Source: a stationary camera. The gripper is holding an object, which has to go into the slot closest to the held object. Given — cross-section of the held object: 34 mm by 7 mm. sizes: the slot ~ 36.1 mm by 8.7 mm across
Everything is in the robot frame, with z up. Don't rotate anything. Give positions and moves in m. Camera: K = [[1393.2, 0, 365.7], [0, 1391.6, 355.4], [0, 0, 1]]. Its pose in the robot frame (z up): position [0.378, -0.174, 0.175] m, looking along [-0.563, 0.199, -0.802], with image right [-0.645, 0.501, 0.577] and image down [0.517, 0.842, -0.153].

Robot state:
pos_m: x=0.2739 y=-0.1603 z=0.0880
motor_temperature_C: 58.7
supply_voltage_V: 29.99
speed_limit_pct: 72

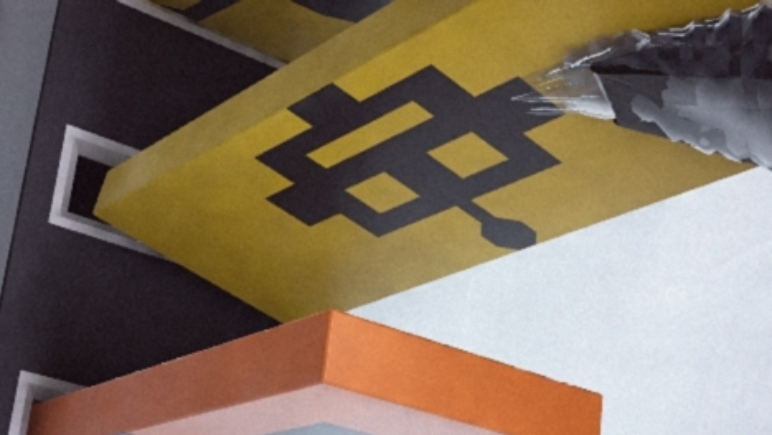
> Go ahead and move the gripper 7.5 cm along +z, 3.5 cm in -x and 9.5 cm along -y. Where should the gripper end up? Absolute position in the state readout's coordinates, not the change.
x=0.2389 y=-0.2553 z=0.1630
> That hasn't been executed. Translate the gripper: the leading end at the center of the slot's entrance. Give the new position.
x=0.2694 y=-0.1645 z=0.0835
